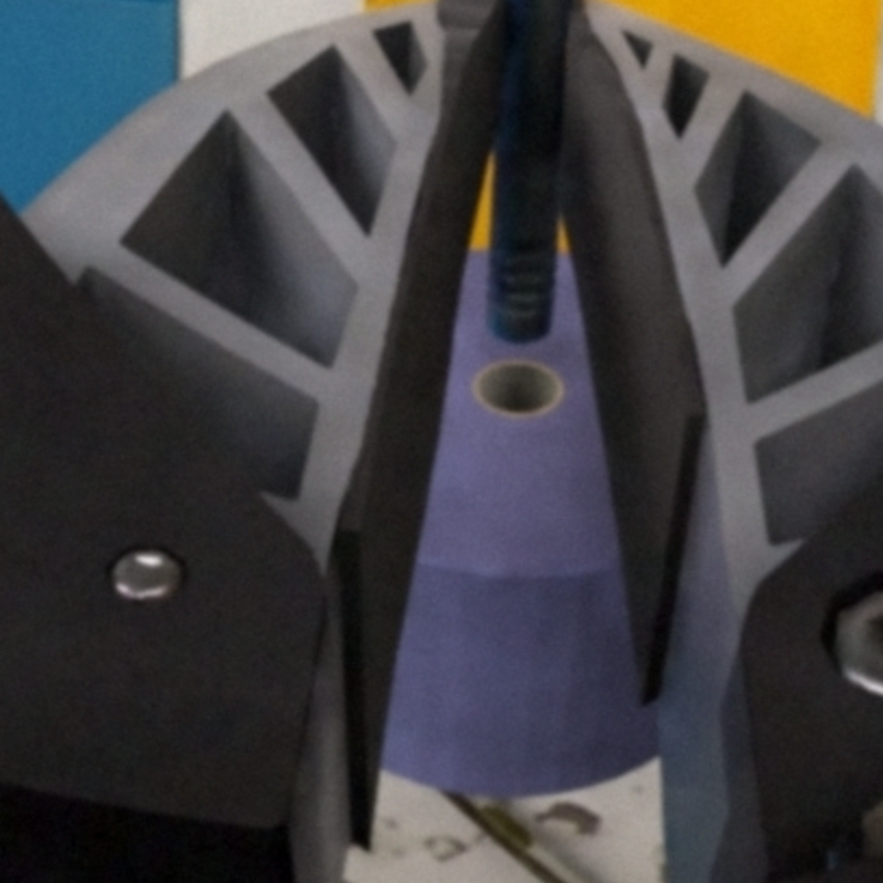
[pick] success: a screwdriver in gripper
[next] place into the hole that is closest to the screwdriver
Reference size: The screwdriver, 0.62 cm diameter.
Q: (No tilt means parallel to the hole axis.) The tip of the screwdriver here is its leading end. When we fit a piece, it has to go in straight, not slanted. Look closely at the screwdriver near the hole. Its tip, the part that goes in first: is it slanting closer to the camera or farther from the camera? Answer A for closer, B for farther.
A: B
